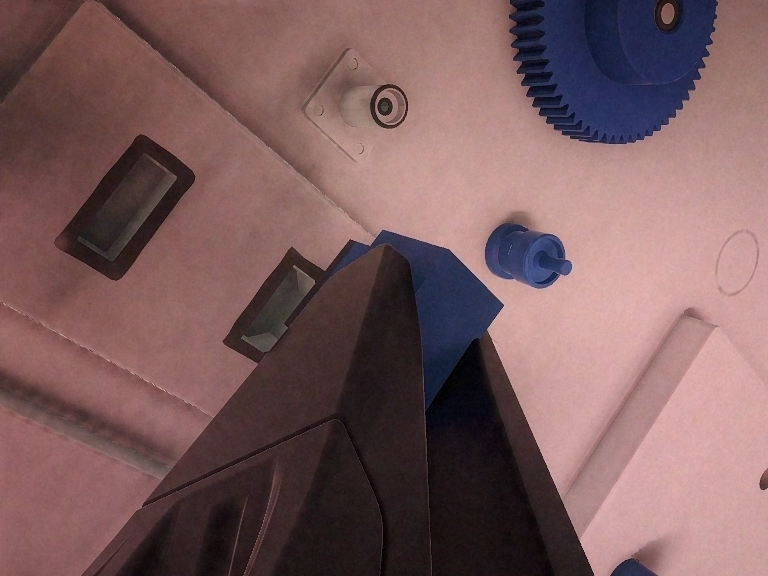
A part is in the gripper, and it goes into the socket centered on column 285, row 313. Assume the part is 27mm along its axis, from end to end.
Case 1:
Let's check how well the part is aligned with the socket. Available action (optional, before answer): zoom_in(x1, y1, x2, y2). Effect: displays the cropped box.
zoom_in(120, 110, 460, 450)
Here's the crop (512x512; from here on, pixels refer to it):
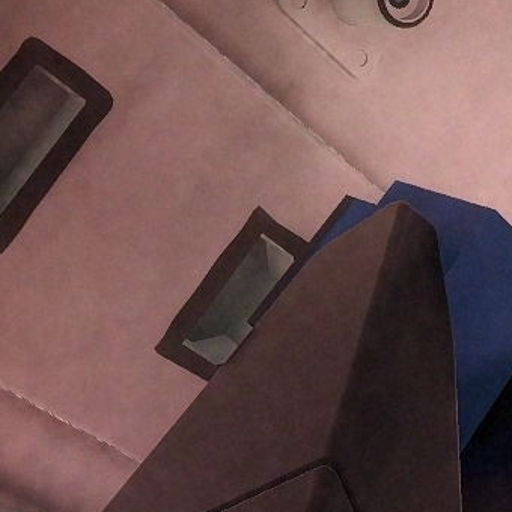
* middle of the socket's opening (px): [249, 307]
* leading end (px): [323, 279]
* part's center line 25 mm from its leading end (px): [451, 347]
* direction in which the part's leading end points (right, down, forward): [-0.49, -0.21, 0.85]
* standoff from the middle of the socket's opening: 0.033 m
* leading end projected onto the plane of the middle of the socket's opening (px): [219, 219]
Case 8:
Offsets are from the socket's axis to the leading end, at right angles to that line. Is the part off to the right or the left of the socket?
It's off to the left.
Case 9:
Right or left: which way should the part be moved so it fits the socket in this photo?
right
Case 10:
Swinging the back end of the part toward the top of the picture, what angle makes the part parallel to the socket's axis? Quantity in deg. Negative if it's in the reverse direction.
-1.1
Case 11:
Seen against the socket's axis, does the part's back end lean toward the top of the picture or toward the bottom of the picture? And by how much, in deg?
up, 1.1 deg
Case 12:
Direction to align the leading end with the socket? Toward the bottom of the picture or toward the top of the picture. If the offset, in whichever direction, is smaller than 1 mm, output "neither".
down
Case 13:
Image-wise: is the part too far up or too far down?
Too far up
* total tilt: 1.2 deg
